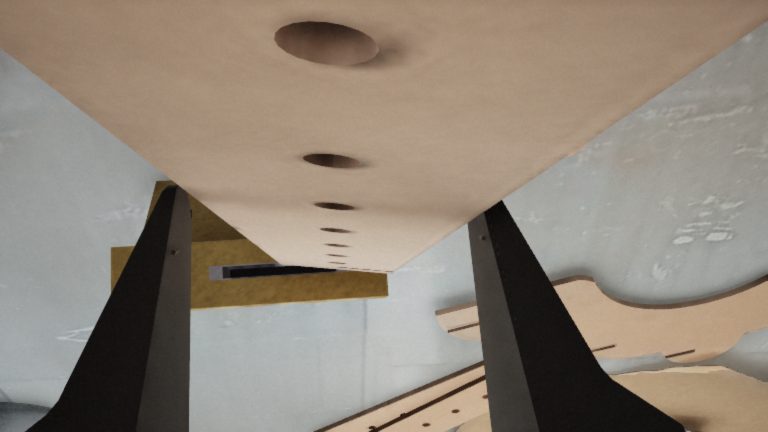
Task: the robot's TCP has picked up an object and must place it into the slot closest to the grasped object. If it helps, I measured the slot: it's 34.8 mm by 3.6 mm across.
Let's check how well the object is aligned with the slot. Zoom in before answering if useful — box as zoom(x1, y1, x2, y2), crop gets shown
zoom(130, 2, 560, 432)
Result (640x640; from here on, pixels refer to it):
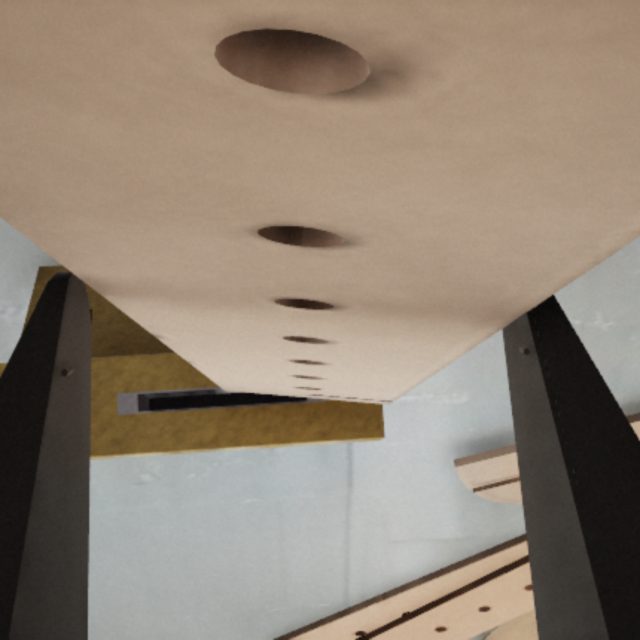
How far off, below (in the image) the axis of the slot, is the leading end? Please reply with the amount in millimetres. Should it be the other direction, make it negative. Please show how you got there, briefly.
Leading end at (308, 390), slot at (222, 397)
Gap along the axis ≈ 0.6 mm
Pushed straight in, it lands at (308, 390)
Its miss has a component of 7.1 px toward the top of the picture
Scale that way ≈ 4.81 px/mm
Offset = 7.1 / 4.81 = 1.5 mm
=> -1.5
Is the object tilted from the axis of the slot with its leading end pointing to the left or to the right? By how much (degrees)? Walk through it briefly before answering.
Leading end at (308, 390)
50 mm back along its center line: (307, 368)
If it were straight, that would be at (299, 366)
The difference has a component of 8.0 px to the right
At about 6.41 px/mm, that's 8.0 / 6.41 = 1.2 mm
Its rear end leans asin(1.2 / 50) = 1° that way, so its leading end points to the left
=> left, 1°
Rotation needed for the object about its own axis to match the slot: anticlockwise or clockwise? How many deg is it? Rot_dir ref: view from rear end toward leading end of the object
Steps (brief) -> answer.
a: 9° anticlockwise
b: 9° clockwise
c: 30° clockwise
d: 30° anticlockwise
Across its leading end, its midline runs from (225, 383) to (390, 397)
Matched to the slot, that would run from (225, 395) to (390, 385)
So it's rolled about 9° clockwise
=> a
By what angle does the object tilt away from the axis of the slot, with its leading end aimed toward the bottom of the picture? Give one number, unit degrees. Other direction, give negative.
0
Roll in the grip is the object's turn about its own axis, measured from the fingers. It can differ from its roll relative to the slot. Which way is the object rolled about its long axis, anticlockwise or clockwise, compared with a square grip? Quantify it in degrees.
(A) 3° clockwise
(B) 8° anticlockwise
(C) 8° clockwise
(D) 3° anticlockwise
C
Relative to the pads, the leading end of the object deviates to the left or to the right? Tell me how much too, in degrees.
left, 1°
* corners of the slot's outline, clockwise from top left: (137, 394), (306, 383), (307, 400), (138, 411)
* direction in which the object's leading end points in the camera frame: [-0.07, 0.14, 0.99]
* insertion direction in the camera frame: [-0.04, 0.15, 0.99]
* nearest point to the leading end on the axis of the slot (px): (222, 397)
